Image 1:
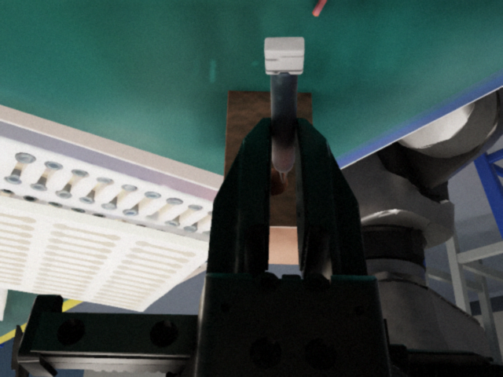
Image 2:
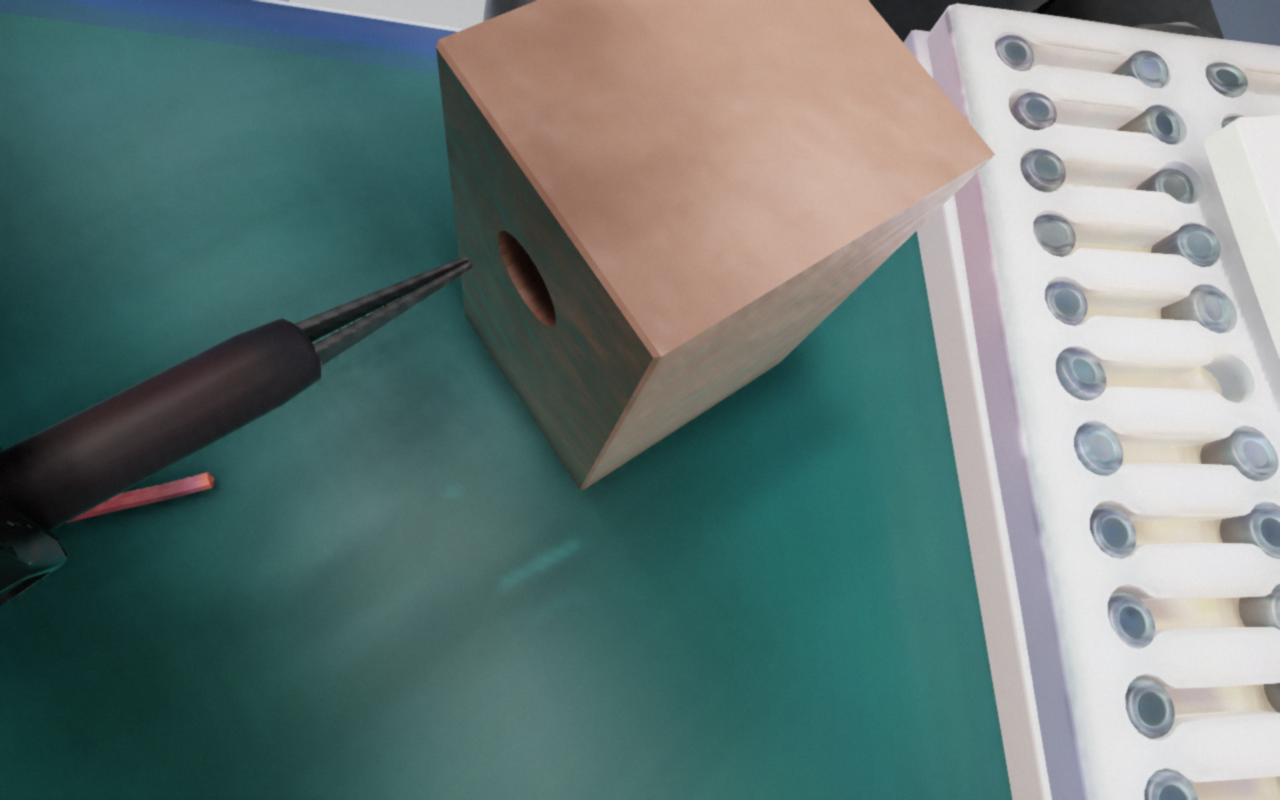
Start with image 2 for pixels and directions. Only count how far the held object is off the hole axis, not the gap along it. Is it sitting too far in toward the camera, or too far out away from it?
Too far in toward the camera

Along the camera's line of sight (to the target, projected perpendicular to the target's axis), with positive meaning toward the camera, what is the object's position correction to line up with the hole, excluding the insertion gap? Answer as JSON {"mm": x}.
{"mm": -1.2}

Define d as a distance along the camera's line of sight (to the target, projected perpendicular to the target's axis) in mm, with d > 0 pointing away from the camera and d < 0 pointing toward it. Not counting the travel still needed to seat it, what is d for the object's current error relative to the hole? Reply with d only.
-1.2

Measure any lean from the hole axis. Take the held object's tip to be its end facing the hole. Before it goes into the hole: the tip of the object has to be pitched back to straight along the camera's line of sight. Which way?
Toward the lens

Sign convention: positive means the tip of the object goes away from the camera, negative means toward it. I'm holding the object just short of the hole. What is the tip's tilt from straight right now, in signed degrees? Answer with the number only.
9.4

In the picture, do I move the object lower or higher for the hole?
Move it lower in the picture.

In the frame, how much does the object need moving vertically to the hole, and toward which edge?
5.4 mm, toward the bottom edge

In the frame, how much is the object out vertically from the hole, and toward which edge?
5.4 mm, toward the top edge
